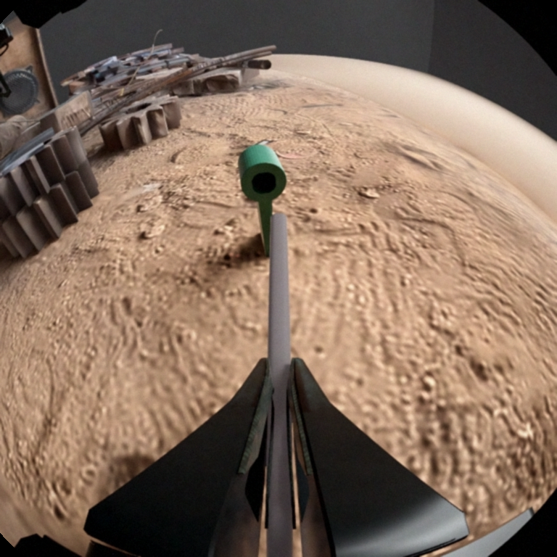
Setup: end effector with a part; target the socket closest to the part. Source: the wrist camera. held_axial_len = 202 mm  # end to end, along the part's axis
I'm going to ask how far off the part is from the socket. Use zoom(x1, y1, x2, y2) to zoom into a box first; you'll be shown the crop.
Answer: zoom(210, 160, 350, 300)
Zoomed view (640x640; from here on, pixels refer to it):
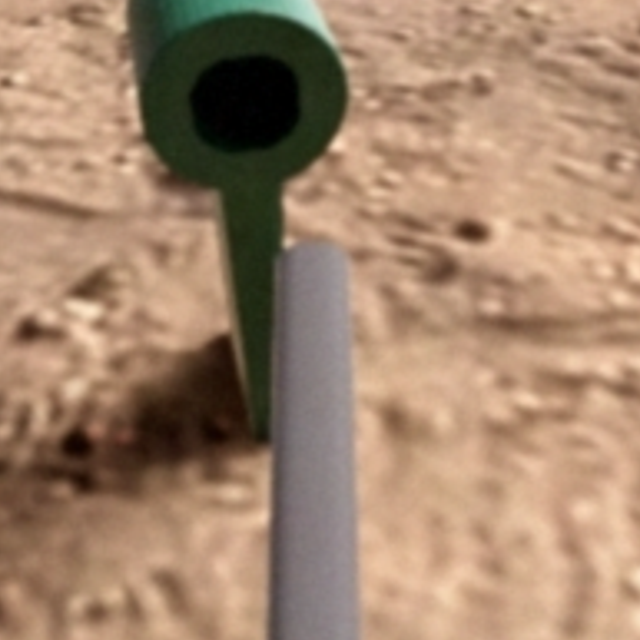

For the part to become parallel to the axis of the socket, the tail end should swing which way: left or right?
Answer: Right

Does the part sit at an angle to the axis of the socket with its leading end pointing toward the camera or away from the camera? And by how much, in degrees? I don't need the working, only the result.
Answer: Toward, 3°

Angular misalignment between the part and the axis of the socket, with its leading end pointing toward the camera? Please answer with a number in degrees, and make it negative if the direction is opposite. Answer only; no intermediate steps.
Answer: +3

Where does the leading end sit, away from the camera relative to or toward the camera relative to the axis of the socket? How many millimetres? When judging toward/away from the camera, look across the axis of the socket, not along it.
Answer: Away, 12.2 mm

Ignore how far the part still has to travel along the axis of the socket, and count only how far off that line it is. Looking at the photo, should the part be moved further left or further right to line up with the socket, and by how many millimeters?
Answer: Further left, 1.9 mm

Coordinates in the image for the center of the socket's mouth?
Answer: [245, 105]

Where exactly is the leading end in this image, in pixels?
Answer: [313, 269]

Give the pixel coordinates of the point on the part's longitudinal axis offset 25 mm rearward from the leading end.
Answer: [313, 416]

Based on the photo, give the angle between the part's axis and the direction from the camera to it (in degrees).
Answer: 42°

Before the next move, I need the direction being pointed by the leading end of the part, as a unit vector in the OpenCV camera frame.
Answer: [0.00, -0.82, 0.58]

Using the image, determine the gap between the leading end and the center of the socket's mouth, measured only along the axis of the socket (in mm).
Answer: 24.6 mm

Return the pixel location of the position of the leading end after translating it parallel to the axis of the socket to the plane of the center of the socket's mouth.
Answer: [281, 171]

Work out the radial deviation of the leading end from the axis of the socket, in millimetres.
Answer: 12.4 mm
